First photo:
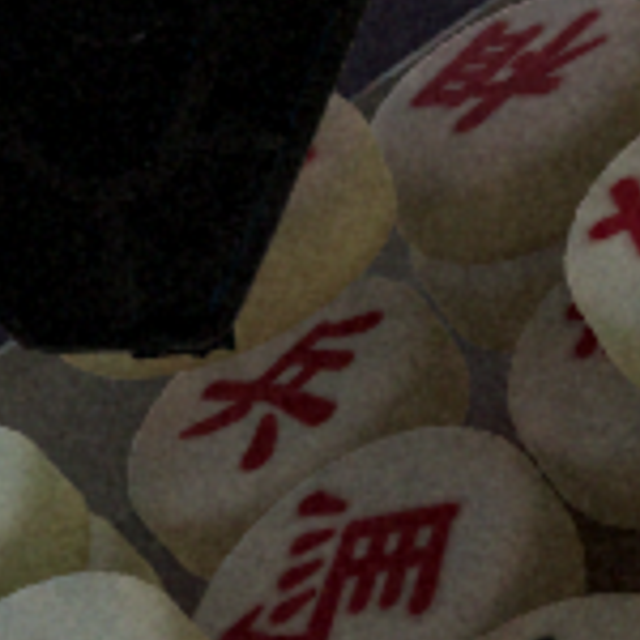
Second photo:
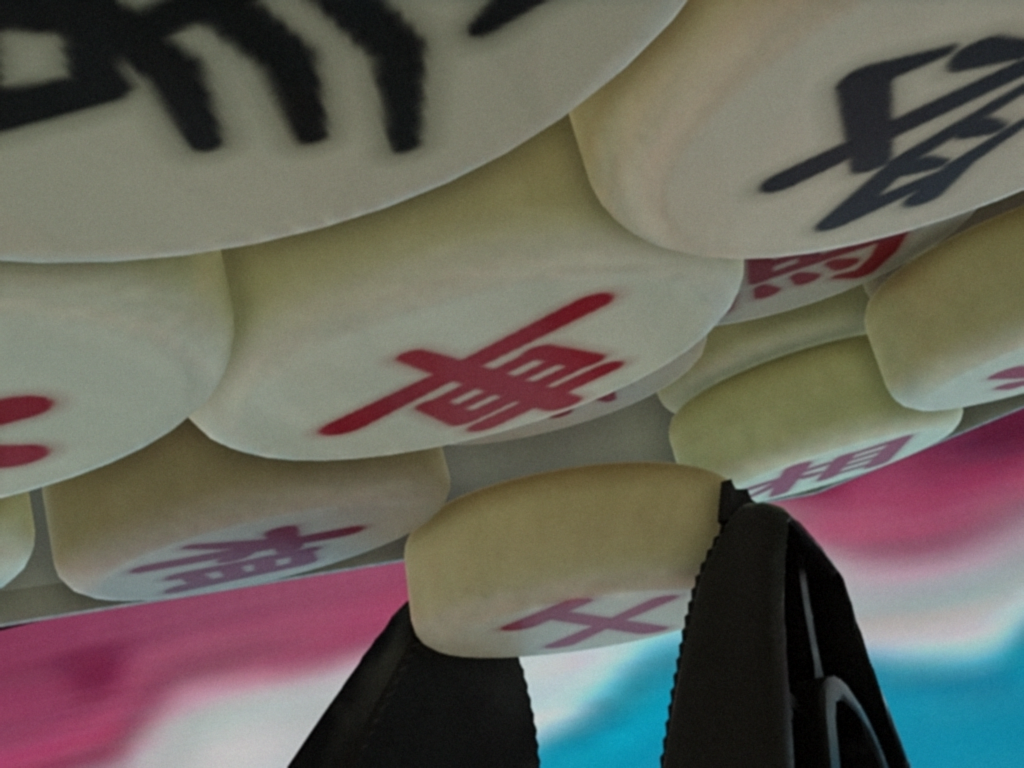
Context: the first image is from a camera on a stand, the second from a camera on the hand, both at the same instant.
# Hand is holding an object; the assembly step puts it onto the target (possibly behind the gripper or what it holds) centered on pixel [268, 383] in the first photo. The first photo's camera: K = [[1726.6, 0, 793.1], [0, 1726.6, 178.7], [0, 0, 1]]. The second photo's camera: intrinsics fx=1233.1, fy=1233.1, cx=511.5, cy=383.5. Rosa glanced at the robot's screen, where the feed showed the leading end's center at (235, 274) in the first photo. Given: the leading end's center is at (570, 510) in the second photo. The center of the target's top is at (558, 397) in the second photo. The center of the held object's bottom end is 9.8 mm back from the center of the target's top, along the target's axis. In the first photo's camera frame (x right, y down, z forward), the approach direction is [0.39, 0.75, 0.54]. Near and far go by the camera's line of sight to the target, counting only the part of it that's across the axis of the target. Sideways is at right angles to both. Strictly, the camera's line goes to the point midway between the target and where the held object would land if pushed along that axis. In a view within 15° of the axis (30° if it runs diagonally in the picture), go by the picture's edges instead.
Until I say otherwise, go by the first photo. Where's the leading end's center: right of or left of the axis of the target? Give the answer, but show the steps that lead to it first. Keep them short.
Leading end at (235, 274), target at (268, 383)
Gap along the axis ≈ 9.8 mm
Pushed straight on, it lands at (306, 364)
Its miss has a component of 41.2 px right
Scale that way ≈ 13.51 px/mm
Offset = 41.2 / 13.51 = 3.0 mm
Answer: right
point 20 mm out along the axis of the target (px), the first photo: (113, 191)
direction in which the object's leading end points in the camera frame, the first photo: [0.26, 0.83, 0.50]
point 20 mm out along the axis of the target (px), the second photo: (626, 635)
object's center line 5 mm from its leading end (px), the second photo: (580, 572)
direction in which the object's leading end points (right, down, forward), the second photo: [-0.14, -0.92, 0.36]
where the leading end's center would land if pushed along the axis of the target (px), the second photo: (537, 394)
